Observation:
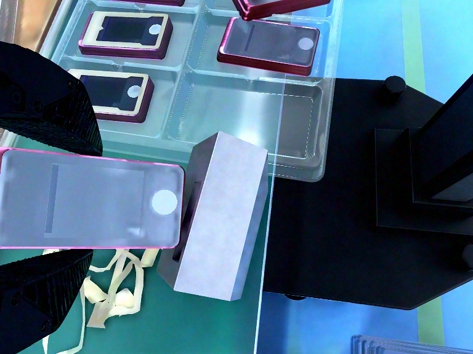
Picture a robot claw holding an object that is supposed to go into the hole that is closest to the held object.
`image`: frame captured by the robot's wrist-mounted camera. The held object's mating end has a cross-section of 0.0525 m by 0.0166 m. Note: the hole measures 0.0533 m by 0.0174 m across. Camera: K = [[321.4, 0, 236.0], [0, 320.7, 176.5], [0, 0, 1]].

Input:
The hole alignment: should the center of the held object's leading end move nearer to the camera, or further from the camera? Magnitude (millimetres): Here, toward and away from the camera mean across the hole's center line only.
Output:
Unclear from this view: somewhere between 4.0 mm nearer and 7.0 mm further. A closer look or another angle would help.
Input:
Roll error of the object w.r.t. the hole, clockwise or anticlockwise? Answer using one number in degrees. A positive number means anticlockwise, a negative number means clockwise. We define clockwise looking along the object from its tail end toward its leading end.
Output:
-1
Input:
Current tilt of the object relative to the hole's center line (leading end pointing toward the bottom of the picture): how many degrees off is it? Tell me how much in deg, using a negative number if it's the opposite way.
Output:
-13
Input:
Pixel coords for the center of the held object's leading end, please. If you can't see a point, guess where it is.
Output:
[180, 206]
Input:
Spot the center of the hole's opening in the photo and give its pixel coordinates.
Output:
[186, 220]
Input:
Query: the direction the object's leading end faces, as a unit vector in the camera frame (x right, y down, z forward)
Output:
[0.91, 0.09, 0.40]
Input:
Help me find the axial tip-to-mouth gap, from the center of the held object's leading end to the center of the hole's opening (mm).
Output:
6.0
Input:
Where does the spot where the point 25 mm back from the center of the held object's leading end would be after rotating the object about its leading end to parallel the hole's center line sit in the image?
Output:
[142, 195]
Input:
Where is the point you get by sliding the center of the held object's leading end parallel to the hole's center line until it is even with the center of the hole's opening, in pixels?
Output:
[189, 208]
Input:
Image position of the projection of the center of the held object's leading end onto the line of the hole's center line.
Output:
[178, 217]
